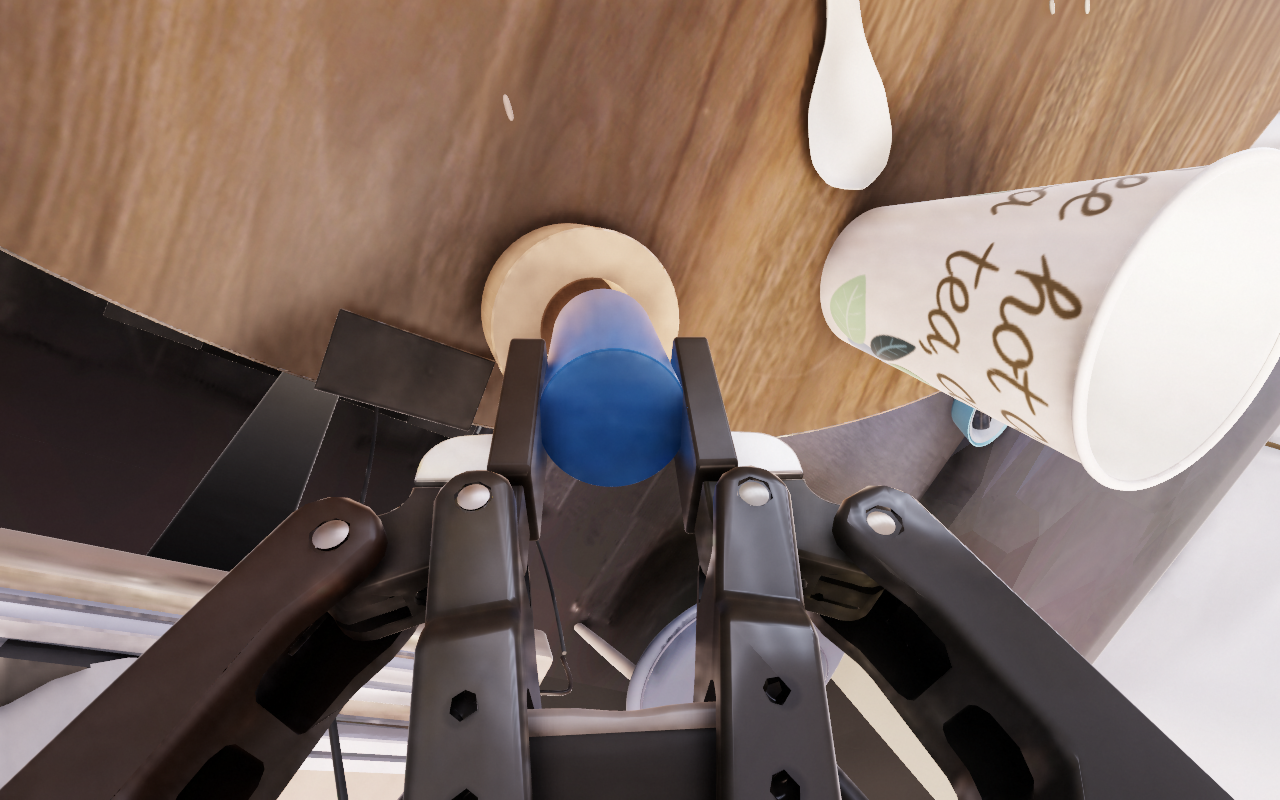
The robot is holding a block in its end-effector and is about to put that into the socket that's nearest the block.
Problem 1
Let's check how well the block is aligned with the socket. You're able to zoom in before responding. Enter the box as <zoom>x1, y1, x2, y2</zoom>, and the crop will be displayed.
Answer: <zoom>490, 170, 820, 500</zoom>
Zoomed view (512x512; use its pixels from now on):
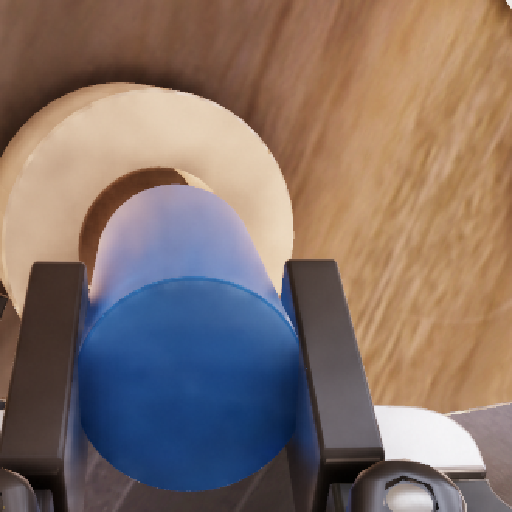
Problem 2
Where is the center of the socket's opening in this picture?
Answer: x=157, y=247
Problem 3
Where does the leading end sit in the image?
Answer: x=175, y=261
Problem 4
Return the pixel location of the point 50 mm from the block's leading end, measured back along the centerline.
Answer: x=188, y=362
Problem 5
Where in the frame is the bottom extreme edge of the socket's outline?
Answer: x=159, y=322
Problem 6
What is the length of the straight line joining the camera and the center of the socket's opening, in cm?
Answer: 17.5 cm
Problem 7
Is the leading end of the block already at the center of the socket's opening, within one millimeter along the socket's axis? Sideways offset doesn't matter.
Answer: no
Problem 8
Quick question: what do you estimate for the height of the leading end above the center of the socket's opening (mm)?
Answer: 12.4 mm
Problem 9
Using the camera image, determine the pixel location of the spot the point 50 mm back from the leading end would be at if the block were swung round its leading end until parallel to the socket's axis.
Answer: x=285, y=344
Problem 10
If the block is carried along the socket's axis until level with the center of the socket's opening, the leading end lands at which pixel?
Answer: x=157, y=248
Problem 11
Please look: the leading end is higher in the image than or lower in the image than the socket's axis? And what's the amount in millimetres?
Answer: lower, 0.1 mm
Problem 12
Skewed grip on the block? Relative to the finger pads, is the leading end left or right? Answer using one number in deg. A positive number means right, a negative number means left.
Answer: -1
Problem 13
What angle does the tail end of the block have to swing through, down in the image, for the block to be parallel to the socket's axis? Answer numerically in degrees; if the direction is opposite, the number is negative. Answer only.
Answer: -2
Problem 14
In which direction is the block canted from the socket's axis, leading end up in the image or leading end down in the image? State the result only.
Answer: up
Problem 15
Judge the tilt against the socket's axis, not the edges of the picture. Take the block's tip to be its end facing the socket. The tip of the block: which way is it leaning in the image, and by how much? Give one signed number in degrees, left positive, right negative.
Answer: -16°
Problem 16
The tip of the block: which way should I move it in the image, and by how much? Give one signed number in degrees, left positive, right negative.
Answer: 16°
